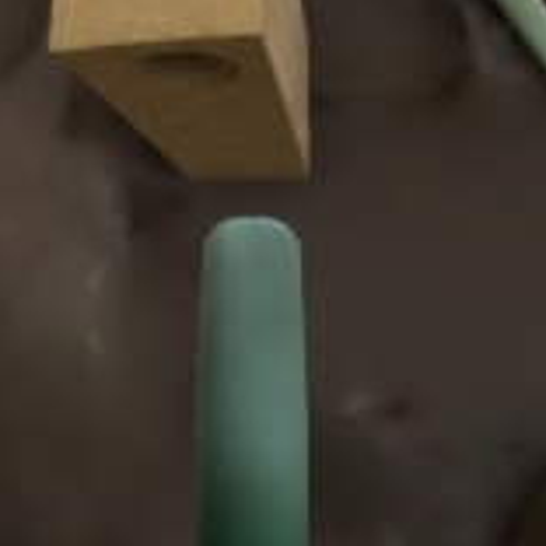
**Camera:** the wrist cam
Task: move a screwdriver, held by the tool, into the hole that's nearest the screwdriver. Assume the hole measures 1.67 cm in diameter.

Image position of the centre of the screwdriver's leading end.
x=251, y=221

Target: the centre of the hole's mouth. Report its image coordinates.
x=183, y=71

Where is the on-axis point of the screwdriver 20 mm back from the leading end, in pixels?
x=251, y=354

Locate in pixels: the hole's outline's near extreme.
x=180, y=51

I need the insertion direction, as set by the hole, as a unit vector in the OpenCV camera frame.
[0.01, -0.99, -0.15]

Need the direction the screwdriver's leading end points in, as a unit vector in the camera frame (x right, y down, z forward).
[0.01, -1.00, -0.02]

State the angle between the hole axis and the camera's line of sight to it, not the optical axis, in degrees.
70

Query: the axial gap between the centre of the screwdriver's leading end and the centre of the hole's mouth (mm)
22.0

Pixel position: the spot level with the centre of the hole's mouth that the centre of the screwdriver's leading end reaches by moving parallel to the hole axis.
x=251, y=81

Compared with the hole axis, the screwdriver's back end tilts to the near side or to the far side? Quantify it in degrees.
8° to the near side
